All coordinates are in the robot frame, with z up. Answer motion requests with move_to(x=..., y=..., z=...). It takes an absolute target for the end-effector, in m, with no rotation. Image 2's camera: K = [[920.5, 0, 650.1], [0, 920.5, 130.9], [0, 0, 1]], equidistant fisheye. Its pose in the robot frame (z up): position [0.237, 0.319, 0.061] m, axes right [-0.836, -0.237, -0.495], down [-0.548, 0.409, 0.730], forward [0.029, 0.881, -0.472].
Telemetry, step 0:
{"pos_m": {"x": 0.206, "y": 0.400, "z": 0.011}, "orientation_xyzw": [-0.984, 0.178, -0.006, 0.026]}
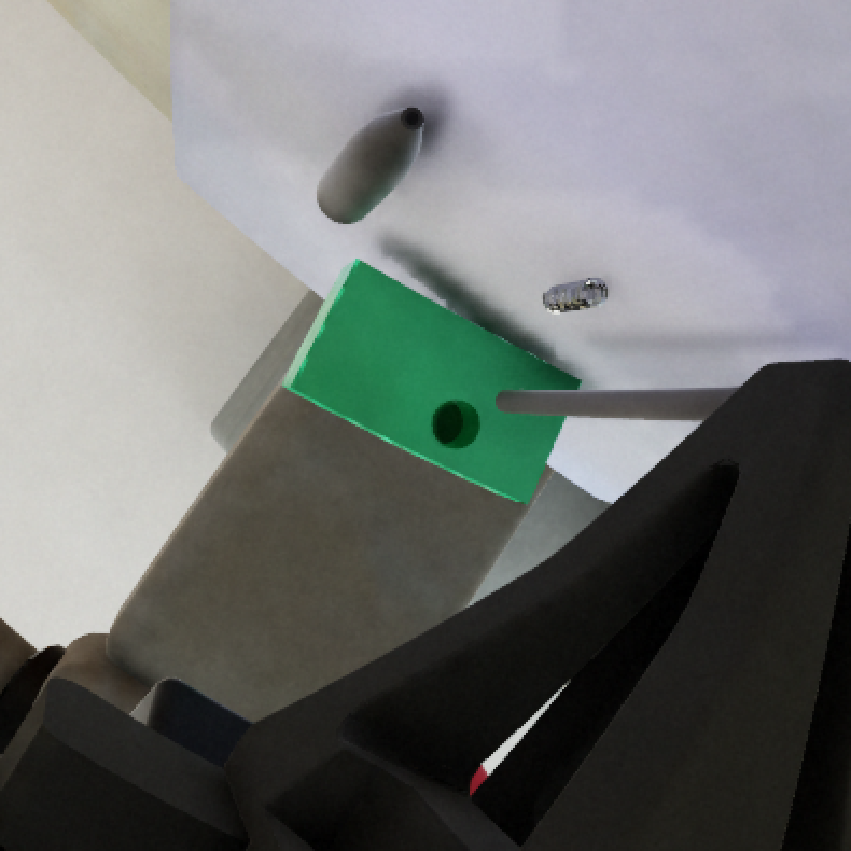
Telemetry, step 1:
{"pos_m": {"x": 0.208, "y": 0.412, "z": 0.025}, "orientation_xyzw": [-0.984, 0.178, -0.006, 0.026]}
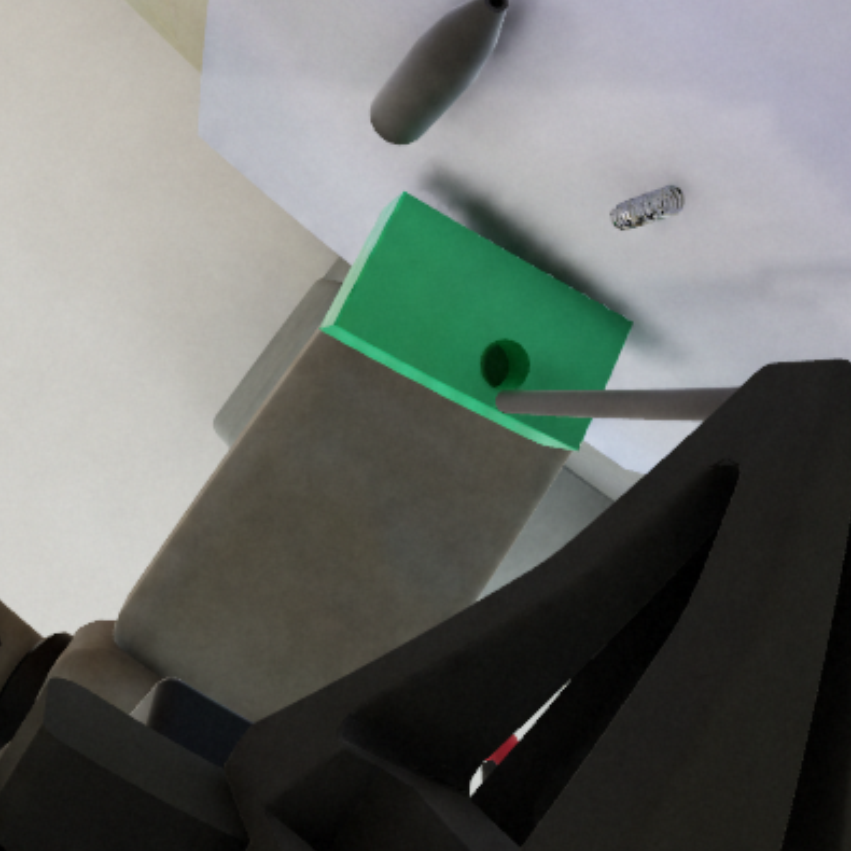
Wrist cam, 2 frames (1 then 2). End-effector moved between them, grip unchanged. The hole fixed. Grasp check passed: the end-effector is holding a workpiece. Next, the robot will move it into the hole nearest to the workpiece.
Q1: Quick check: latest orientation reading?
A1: [-0.984, 0.178, -0.006, 0.026]
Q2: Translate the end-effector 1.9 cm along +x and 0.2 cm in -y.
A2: move_to(x=0.227, y=0.410, z=0.025)
